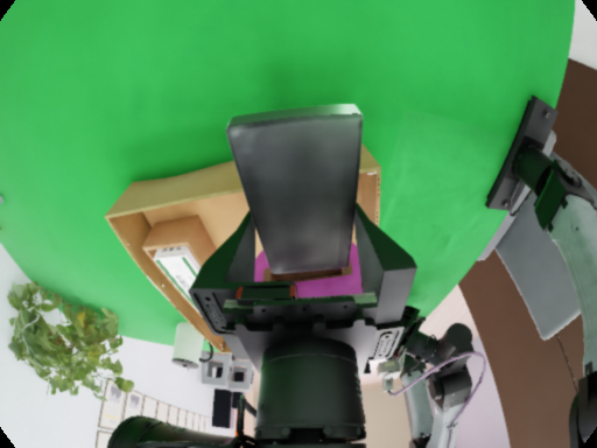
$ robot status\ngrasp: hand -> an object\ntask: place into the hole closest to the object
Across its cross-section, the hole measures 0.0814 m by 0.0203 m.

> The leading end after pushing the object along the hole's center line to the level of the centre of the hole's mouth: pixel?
(311, 275)
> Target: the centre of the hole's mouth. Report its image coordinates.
(307, 271)
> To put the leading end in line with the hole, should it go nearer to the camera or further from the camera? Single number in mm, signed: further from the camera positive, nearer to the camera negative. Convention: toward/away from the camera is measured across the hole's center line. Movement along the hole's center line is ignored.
+6
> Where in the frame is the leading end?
(309, 264)
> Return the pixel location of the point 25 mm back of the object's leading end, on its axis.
(308, 251)
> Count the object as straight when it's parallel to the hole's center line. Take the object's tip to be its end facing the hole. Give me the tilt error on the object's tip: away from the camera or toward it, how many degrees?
Away from the camera, 7°
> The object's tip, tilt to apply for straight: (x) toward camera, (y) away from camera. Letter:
x
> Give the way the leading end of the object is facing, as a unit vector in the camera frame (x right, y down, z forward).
[0.09, 0.65, 0.75]
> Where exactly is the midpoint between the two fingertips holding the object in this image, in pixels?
(304, 220)
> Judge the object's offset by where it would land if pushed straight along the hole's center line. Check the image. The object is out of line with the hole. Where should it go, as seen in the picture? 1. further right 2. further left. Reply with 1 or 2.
2
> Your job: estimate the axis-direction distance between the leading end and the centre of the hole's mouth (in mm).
18
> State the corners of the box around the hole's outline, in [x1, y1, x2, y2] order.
[270, 259, 345, 283]
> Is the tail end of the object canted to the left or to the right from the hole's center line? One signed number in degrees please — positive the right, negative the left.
+2
